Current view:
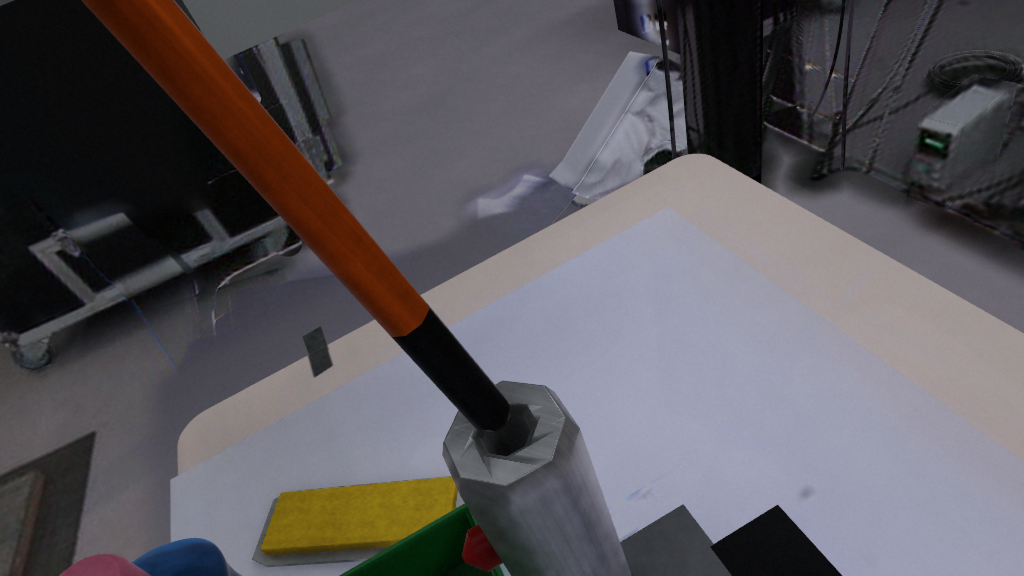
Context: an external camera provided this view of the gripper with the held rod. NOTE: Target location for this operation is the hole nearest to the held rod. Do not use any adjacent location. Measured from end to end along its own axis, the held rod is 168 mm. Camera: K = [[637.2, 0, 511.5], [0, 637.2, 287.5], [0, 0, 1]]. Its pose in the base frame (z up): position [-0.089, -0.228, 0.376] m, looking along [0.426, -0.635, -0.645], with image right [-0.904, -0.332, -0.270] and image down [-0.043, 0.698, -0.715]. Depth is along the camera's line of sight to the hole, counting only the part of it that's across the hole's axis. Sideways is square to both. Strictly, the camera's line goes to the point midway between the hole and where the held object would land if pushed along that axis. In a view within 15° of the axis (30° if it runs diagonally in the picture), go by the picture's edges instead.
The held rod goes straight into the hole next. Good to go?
No. Tilt the held rod's top 11° to the right and 7° nearer to the camera, pivoting on its bottom. Then slide it straight in.
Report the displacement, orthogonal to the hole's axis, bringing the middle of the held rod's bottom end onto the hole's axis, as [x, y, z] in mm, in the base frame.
[-0.2, -0.1, 0.0]
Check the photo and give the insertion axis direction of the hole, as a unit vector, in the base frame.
[0.00, 0.00, -1.00]
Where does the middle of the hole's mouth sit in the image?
[503, 429]
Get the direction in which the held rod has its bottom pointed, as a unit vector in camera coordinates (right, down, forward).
[0.48, 0.68, 0.55]
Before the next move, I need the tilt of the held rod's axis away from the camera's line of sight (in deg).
48°
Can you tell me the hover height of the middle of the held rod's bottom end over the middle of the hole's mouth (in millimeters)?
2.4 mm
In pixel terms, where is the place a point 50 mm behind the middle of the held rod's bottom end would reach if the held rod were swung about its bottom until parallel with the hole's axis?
[385, 189]
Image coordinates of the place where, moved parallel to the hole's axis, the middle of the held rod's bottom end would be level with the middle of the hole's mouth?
[502, 429]
